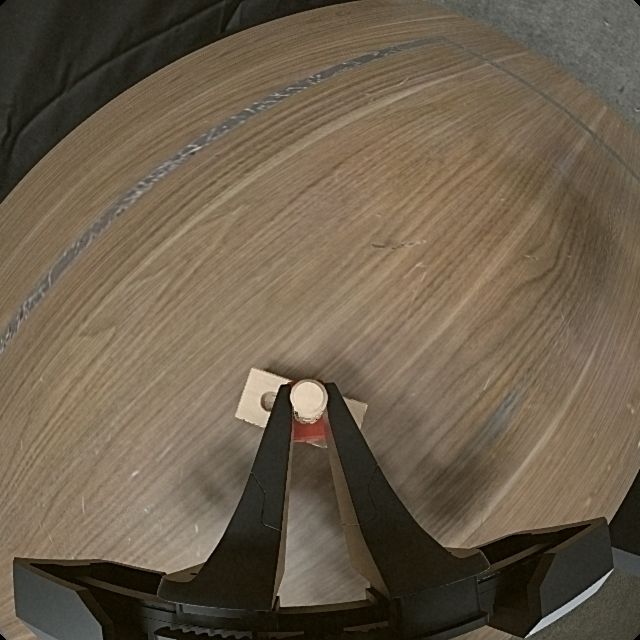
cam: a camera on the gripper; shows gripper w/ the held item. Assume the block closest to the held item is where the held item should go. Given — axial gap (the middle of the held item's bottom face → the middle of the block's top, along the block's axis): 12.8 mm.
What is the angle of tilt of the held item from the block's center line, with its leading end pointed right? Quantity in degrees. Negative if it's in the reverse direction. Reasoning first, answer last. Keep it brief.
Leading end at (306, 414)
30 mm back along its center line: (308, 398)
If it were straight, that would be at (299, 414)
The difference has a component of 9.4 px right
At about 2.96 px/mm, that's 9.4 / 2.96 = 3.2 mm
Its back end leans asin(3.2 / 30) = 6° that way, so its leading end points left
Answer: -6
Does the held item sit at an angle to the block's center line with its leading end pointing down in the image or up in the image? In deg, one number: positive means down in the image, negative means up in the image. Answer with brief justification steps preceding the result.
Leading end at (306, 414)
30 mm back along its center line: (308, 398)
If it were straight, that would be at (299, 414)
The difference has a component of 15.9 px up in the image
At about 2.93 px/mm, that's 15.9 / 2.93 = 5.4 mm
Its back end leans asin(5.4 / 30) = 10° that way, so its leading end points down in the image
Answer: 10
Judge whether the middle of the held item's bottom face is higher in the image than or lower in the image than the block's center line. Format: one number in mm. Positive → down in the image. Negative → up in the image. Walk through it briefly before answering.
Leading end at (306, 414), block at (299, 411)
Gap along the axis ≈ 12.8 mm
Pushed straight on, it lands at (308, 414)
Its miss has a component of 2.2 px down in the image
Scale that way ≈ 2.09 px/mm
Offset = 2.2 / 2.09 = 1.1 mm
Answer: 1.1
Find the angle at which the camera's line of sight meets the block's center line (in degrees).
6
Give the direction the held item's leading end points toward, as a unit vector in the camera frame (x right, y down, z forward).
[-0.07, 0.46, 0.88]
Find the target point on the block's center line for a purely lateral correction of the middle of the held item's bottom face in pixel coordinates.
(296, 411)
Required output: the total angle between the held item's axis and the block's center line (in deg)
12
